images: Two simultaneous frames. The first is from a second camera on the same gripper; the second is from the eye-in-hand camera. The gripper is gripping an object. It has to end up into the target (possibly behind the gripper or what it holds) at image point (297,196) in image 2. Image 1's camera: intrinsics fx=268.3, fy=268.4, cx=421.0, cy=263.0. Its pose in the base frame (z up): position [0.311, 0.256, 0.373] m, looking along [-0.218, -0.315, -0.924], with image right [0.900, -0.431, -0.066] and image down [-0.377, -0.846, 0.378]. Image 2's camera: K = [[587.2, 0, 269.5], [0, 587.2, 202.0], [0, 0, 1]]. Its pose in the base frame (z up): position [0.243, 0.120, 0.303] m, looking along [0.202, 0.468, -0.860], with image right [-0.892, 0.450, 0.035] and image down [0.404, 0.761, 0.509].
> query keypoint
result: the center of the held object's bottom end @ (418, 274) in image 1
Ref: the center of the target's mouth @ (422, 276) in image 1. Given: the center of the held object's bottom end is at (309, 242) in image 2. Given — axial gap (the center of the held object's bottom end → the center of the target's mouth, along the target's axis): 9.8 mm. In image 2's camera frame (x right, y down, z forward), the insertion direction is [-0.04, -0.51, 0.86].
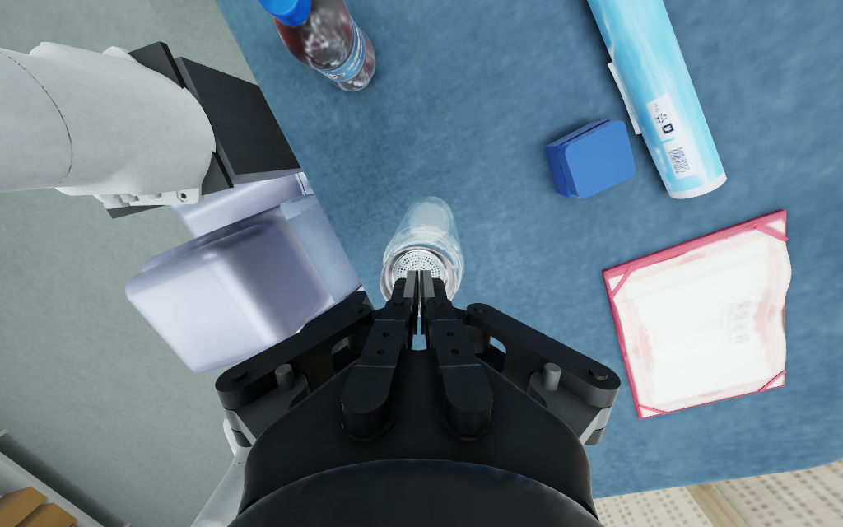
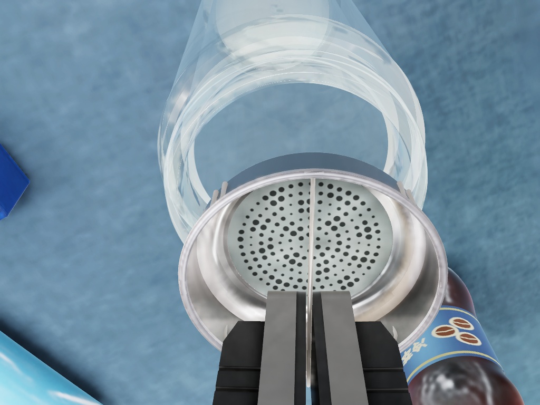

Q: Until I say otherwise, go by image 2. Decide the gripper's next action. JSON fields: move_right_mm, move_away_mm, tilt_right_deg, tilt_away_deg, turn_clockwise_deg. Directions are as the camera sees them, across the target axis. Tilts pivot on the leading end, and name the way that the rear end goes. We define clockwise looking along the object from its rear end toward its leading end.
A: {"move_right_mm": -1.0, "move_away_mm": -6.1, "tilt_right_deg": 4, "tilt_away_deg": -1, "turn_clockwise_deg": 0}
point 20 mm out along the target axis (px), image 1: (420, 288)
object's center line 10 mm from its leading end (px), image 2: (310, 271)
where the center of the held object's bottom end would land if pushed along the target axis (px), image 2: (305, 218)
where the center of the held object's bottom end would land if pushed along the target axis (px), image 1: (419, 269)
